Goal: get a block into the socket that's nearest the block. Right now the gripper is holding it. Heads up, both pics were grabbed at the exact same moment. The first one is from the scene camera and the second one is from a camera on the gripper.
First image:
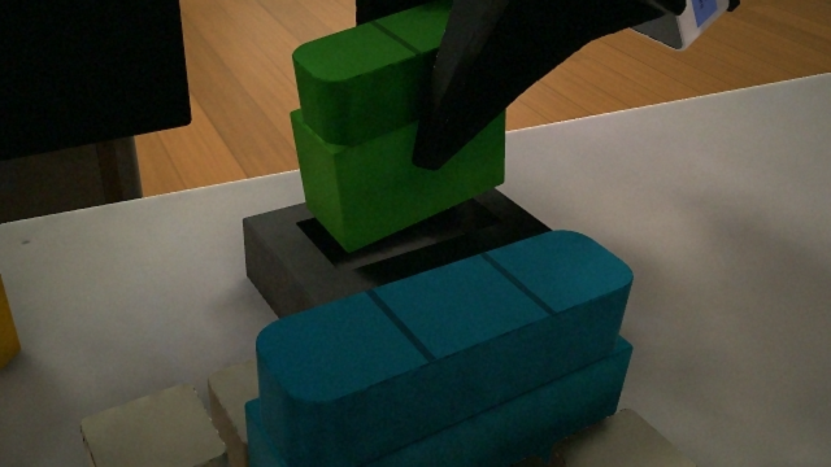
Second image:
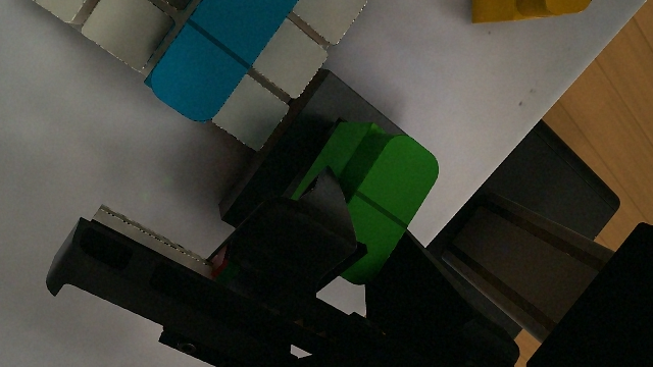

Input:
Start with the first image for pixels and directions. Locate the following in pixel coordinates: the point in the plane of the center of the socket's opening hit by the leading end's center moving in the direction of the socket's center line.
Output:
[404, 225]
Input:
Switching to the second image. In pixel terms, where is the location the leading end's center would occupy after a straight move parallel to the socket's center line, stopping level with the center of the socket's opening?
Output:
[323, 181]
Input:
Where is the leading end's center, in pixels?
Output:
[329, 188]
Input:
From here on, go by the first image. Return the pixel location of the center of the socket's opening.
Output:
[401, 222]
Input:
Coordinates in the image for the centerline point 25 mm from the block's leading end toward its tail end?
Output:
[401, 132]
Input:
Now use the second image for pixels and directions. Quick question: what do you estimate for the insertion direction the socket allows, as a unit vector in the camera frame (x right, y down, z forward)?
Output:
[-0.28, -0.29, 0.92]
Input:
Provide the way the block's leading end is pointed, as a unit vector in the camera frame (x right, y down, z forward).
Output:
[-0.34, -0.13, 0.93]
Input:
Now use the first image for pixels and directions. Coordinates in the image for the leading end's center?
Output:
[406, 195]
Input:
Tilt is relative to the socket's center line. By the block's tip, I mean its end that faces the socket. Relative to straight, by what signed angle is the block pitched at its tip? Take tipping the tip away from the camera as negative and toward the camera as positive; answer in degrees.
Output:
-7.1°
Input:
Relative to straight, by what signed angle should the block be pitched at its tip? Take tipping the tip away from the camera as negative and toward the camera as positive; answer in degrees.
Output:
+7.1°
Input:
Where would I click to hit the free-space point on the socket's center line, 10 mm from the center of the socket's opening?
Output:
[402, 197]
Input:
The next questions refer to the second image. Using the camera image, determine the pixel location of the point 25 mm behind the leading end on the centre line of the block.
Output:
[348, 196]
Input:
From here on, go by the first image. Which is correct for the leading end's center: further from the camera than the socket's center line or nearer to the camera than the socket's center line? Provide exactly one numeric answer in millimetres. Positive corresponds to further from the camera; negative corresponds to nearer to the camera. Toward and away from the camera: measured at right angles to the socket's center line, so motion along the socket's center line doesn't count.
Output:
-2.0
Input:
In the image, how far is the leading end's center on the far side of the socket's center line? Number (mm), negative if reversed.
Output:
-2.0
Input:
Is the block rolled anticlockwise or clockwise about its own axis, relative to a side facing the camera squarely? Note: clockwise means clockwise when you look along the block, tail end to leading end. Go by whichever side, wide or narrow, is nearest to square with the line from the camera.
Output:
Anticlockwise
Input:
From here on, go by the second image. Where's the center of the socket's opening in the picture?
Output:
[326, 184]
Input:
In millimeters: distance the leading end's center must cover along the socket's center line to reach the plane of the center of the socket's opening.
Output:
12.3 mm
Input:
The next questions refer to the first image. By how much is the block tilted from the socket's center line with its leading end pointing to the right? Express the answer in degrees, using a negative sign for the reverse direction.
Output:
+6.3
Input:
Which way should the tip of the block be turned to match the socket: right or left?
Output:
Left
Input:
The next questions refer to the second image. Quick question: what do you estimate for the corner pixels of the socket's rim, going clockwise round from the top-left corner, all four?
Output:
[340, 115], [386, 151], [314, 248], [265, 218]
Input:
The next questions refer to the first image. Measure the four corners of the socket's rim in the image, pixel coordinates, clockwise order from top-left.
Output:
[294, 222], [450, 180], [504, 221], [340, 273]
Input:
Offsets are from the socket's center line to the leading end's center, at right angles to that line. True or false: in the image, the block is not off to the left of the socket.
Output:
True
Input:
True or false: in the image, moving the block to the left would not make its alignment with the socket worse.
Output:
True
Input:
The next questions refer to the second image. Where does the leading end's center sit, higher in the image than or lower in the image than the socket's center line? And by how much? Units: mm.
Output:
Higher, 1.5 mm
